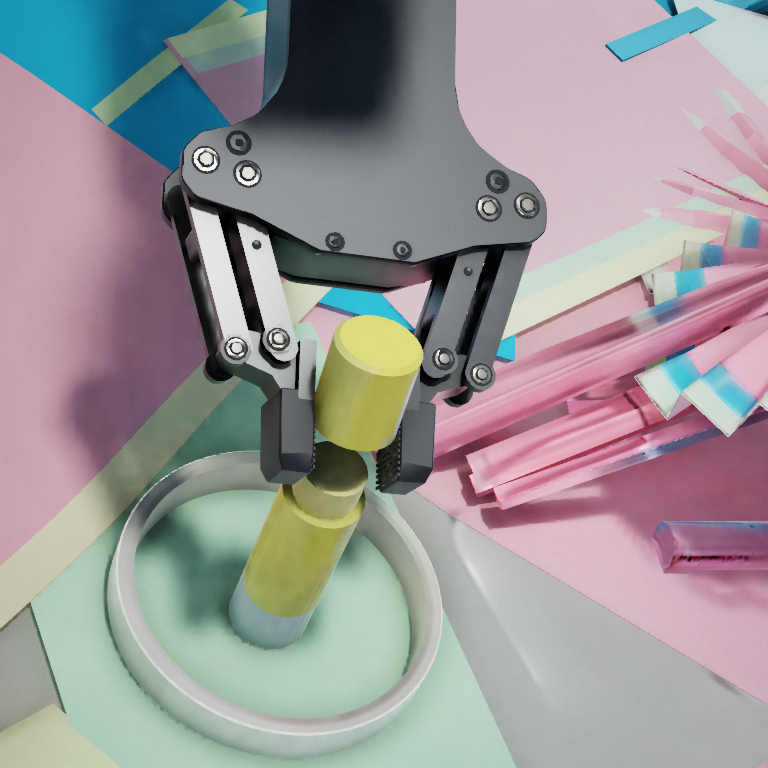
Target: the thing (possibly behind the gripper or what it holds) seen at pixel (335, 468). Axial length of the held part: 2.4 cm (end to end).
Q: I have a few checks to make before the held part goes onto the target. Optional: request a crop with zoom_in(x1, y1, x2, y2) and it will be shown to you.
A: zoom_in(210, 310, 460, 560)
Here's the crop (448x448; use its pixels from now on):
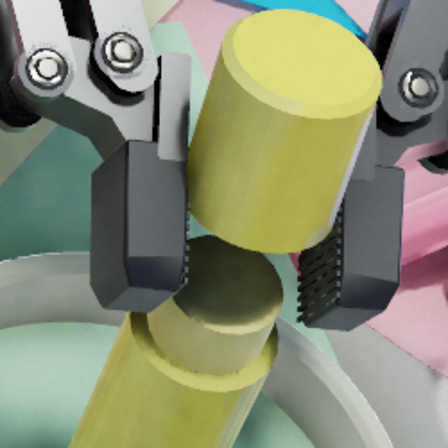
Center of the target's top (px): (224, 283)
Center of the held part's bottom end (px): (257, 198)
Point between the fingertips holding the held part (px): (243, 326)
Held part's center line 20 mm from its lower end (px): (296, 80)
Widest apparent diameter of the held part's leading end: 160 px
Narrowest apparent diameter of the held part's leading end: 101 px
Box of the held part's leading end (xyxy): [179, 144, 334, 253]
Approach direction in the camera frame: [-0.29, 0.62, 0.72]
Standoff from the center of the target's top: 1.57 cm
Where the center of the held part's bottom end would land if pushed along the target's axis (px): (224, 270)
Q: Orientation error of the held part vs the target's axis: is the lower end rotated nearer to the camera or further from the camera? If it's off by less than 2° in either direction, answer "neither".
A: Nearer
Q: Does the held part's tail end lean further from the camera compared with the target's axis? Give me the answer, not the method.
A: Yes
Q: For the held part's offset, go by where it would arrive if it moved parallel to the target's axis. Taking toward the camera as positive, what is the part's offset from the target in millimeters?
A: -2.1 mm
